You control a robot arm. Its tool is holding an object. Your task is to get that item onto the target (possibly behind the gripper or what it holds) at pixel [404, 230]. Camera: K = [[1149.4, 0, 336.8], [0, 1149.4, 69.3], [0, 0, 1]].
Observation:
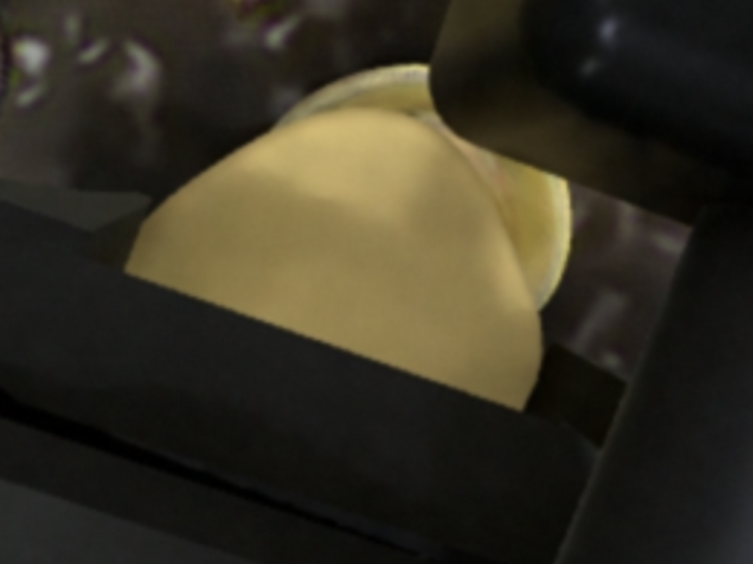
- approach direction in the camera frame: [0.02, -0.23, 0.97]
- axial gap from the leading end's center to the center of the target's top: 4.7 mm
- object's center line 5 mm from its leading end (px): [337, 324]
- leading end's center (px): [337, 309]
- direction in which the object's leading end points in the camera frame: [0.01, -0.29, 0.96]
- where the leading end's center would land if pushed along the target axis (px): [337, 296]
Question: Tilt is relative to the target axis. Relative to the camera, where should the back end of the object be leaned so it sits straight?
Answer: Toward the camera
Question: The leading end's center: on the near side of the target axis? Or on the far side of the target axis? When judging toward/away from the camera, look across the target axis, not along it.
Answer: far side
